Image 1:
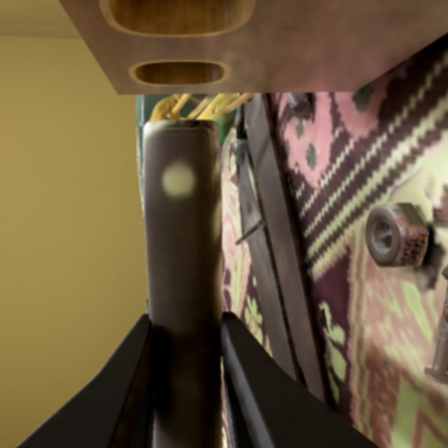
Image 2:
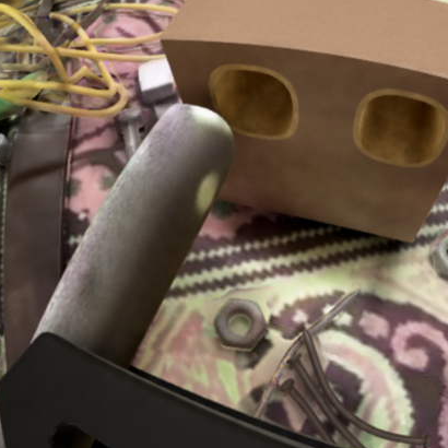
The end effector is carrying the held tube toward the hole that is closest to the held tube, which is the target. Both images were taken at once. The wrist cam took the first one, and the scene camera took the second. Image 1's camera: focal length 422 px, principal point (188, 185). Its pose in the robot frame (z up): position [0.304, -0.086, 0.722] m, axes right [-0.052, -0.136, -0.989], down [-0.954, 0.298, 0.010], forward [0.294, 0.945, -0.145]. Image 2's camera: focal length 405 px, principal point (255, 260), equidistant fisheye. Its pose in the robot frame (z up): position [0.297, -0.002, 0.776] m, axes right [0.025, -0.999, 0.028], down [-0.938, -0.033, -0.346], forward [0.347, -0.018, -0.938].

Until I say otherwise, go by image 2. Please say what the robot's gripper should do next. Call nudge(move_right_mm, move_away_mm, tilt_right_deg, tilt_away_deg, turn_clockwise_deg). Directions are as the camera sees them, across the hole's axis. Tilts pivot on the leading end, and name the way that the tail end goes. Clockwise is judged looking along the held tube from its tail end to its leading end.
nudge(7.3, -3.4, 6, -3, 0)
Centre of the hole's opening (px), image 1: (180, 74)
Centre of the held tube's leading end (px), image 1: (181, 121)
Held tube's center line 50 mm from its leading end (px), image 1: (185, 316)
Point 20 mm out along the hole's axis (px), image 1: (181, 160)
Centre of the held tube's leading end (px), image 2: (204, 131)
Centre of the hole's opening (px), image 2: (253, 104)
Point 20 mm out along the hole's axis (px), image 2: (224, 178)
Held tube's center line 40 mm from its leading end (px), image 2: (108, 301)
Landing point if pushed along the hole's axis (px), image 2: (219, 100)
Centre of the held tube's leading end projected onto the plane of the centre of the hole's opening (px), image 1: (180, 84)
